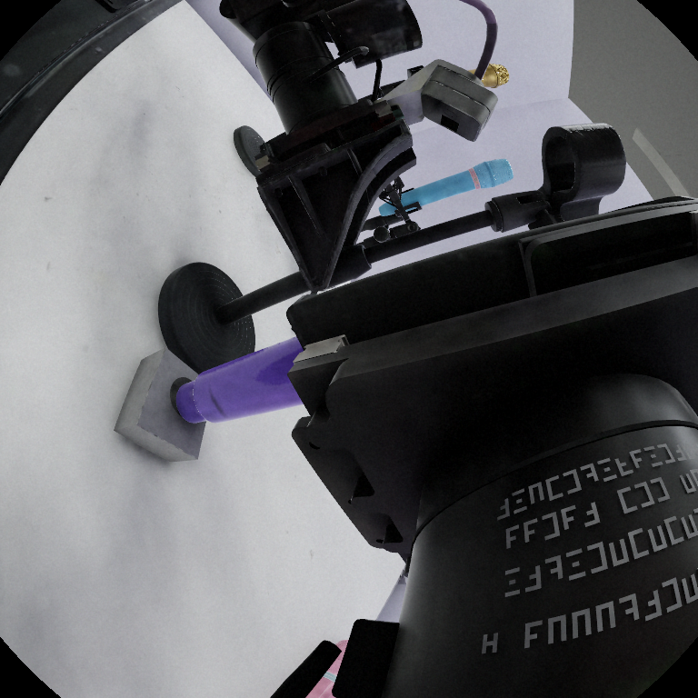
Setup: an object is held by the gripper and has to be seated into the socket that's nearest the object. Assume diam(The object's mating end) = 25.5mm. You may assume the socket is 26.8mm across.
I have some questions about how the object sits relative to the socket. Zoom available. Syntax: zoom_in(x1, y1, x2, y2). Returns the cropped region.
zoom_in(110, 340, 300, 530)
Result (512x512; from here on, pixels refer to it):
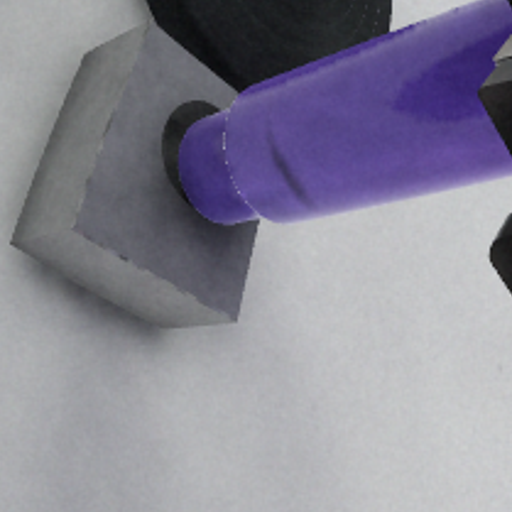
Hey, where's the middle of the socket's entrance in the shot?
(205, 155)
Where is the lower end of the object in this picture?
(217, 171)
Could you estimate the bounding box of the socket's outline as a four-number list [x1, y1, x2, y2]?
[161, 100, 246, 212]
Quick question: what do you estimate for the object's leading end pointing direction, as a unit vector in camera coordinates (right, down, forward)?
[-0.91, 0.28, 0.30]
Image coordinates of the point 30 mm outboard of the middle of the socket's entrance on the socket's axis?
(290, 129)
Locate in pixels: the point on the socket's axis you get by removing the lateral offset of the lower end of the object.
(216, 152)
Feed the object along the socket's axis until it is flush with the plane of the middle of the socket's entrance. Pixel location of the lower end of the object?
(206, 174)
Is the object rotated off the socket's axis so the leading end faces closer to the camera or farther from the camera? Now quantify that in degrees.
0.3 deg closer
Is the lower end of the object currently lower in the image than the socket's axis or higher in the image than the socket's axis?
lower
